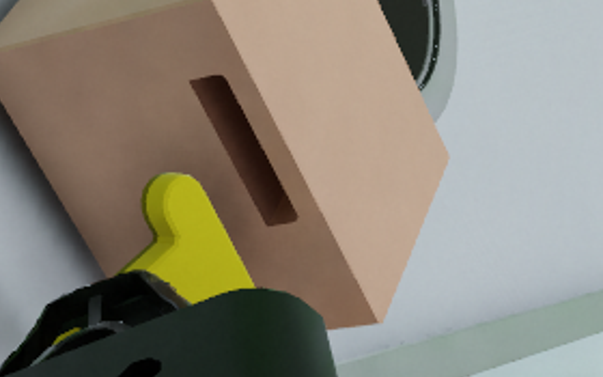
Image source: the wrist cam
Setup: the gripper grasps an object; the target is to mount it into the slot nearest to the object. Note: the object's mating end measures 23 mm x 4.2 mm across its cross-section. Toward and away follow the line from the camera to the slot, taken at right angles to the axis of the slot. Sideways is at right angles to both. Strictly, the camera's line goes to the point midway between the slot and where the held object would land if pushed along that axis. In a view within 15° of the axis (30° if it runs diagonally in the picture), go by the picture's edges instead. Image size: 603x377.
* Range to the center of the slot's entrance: 21.6 cm
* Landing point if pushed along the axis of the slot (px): [262, 166]
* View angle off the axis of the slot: 42°
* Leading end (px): [223, 238]
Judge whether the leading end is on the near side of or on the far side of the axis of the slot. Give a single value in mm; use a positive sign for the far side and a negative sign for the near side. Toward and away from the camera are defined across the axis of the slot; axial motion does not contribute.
1
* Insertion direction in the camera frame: [0.33, -0.58, 0.74]
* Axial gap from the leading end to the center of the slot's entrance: 15 mm
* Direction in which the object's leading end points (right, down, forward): [0.63, -0.56, 0.54]
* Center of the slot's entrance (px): [245, 152]
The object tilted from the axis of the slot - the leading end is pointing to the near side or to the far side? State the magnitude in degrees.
13° to the near side
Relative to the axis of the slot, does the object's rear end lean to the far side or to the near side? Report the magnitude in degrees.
13° to the far side
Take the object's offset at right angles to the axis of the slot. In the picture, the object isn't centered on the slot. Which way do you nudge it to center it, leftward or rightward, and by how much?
Leftward, 3 mm
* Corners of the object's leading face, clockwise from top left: [176, 166], [198, 167], [269, 308], [246, 305]
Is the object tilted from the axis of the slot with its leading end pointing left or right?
Right
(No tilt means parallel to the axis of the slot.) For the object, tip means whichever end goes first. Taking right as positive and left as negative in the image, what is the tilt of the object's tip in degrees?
16°
